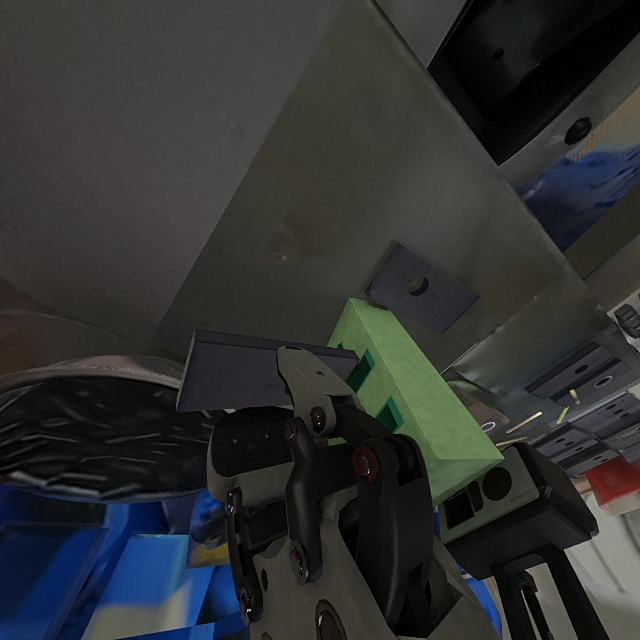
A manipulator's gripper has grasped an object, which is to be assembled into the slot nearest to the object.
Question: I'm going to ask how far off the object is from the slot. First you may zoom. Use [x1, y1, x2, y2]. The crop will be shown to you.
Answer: [110, 200, 440, 530]
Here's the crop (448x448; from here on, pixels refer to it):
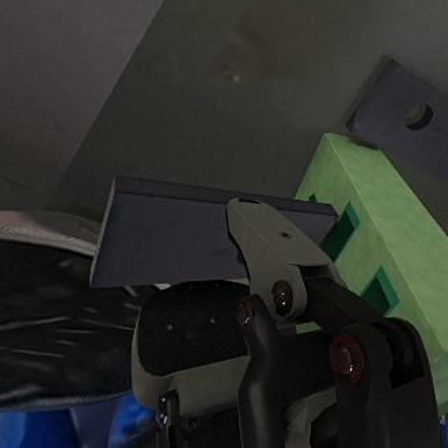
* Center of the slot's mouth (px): (328, 253)
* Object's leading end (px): (313, 241)
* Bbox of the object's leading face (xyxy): [290, 204, 339, 275]
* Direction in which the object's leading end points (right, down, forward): [0.82, 0.14, 0.56]
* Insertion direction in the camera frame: [0.93, 0.18, 0.32]
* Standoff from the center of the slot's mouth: 7.9 mm
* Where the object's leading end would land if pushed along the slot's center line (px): (325, 242)
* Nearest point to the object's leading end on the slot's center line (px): (315, 252)

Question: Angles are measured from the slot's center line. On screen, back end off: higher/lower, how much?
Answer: Lower, 5°

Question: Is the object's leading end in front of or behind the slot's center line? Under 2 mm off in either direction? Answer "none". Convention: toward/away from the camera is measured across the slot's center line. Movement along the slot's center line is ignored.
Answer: Behind

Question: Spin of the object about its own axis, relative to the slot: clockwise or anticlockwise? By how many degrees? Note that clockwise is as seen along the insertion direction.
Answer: 0°

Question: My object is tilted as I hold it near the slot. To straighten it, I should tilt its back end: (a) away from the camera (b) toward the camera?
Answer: a

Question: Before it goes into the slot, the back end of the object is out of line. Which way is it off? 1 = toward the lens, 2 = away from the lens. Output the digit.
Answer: 1

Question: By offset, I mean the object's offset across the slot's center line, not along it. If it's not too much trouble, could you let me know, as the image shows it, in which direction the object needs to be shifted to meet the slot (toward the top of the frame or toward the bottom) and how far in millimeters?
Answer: Toward the bottom of the frame, 5.8 mm

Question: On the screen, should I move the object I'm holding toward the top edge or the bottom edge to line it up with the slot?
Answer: bottom
